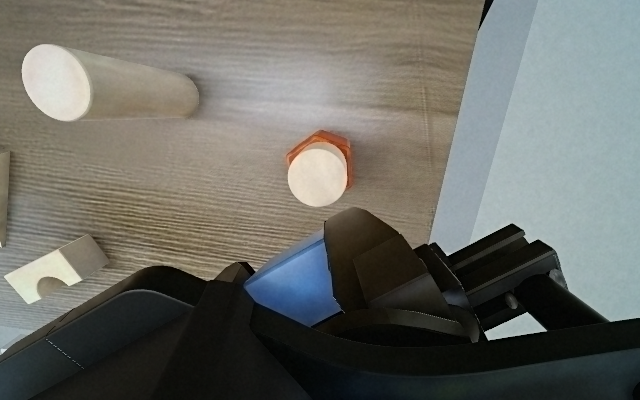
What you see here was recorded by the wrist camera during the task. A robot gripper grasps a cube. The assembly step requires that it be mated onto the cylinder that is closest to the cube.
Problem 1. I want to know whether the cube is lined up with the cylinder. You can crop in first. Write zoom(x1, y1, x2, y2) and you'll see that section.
zoom(170, 60, 510, 400)
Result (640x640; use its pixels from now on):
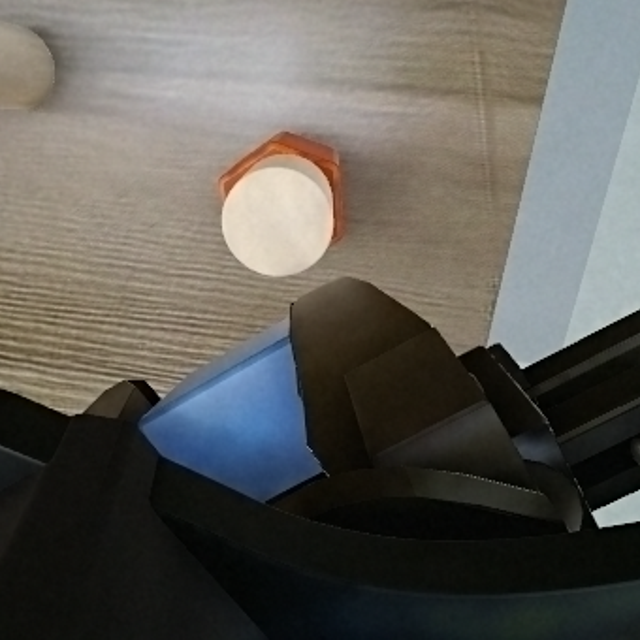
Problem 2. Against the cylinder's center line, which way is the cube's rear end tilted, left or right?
left
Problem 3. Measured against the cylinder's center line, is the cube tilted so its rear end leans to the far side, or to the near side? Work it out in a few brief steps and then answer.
Leading end at (279, 399)
20 mm back along its center line: (265, 436)
If it were straight, that would be at (268, 464)
The difference has a component of 23.7 px to the near side
At about 4.9 px/mm, that's 23.7 / 4.9 = 4.8 mm
Its rear end leans asin(4.8 / 20) = 14° that way, so its leading end points to the far side
=> near side
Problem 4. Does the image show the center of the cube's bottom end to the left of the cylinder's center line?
no
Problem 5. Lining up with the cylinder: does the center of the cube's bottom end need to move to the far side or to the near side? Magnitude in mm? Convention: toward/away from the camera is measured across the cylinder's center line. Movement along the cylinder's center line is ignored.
near side, 26.4 mm
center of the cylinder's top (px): (276, 223)
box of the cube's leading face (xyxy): [185, 305, 376, 490]
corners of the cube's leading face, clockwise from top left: (185, 375), (306, 305), (376, 425), (252, 490)
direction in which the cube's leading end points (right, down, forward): [0.11, -0.06, 0.99]
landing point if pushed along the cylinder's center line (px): (291, 324)
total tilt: 15 degrees
